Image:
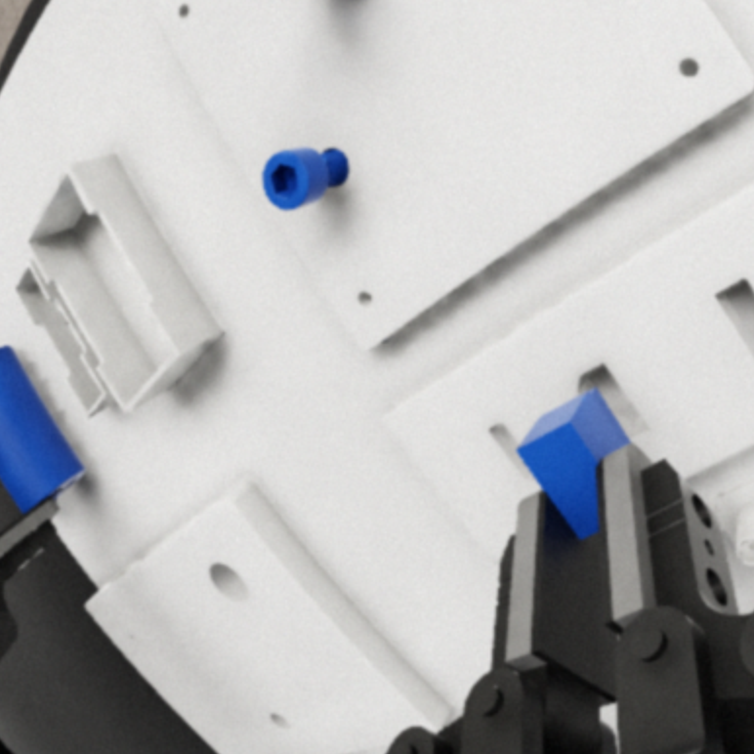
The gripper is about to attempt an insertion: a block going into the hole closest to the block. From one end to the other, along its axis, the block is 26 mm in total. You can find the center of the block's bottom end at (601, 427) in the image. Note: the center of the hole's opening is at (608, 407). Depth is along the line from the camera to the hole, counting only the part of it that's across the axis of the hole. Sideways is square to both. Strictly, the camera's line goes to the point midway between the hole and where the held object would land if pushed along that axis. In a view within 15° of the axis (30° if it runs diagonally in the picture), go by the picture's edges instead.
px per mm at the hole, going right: 4.5
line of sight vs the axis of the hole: 28 degrees
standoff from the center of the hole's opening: 0.0087 m
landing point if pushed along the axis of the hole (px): (609, 409)
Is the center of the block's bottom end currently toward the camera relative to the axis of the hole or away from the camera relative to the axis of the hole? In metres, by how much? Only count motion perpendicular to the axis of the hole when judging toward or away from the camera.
away, 0.0006 m
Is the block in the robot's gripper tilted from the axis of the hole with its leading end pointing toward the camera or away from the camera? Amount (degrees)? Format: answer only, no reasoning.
away, 5 degrees
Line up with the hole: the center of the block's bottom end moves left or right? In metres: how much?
left, 0.0003 m
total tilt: 5 degrees
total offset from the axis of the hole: 0.0007 m
